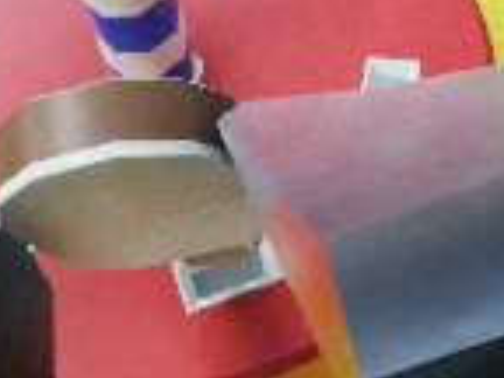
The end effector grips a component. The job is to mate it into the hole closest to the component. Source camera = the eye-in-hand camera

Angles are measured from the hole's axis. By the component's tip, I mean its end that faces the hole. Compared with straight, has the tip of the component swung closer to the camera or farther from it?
farther
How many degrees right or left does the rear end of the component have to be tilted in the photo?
12° right.
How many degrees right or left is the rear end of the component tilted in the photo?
12° left.
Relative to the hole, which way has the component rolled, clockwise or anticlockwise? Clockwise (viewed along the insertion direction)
Clockwise
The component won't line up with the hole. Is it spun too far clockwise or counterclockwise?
It's spun 12° too far clockwise.
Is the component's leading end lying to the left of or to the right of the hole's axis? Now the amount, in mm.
Right, 0.5 mm
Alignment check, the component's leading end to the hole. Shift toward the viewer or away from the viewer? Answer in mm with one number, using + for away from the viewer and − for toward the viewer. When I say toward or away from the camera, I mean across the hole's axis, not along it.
-0.6
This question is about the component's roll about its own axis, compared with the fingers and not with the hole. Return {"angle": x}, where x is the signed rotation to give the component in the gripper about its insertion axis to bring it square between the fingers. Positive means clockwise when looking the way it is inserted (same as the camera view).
{"angle": -10}
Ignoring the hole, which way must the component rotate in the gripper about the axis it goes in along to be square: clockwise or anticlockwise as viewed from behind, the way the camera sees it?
anticlockwise
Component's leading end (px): (227, 256)
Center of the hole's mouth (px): (227, 270)
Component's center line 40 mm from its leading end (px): (108, 160)
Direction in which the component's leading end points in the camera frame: [0.28, 0.33, 0.90]
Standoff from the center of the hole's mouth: 2.7 mm
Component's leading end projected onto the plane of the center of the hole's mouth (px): (230, 265)
